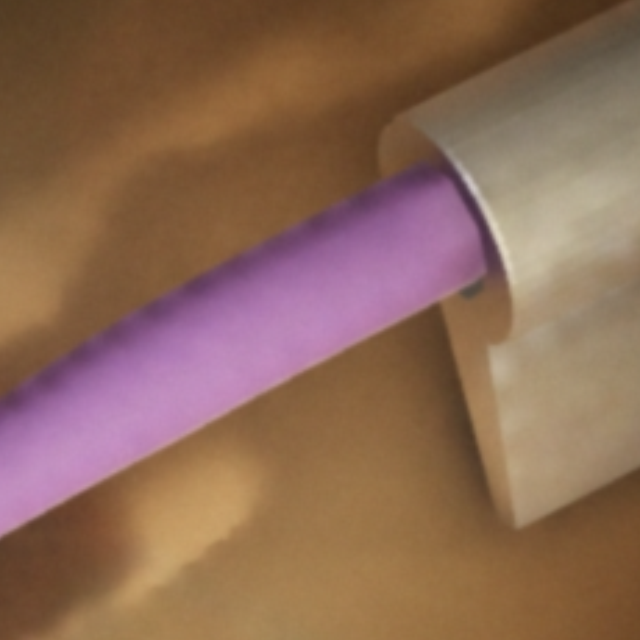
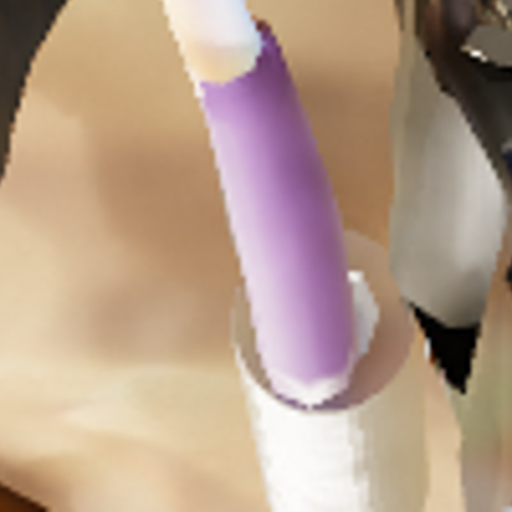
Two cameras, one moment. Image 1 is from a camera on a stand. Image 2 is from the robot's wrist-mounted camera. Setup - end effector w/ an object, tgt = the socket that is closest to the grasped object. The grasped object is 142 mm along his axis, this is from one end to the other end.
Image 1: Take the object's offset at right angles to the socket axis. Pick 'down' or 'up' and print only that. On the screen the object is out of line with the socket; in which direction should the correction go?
down
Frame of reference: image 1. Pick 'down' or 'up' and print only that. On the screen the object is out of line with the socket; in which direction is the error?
up
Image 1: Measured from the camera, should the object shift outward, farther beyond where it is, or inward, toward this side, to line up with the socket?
Outward
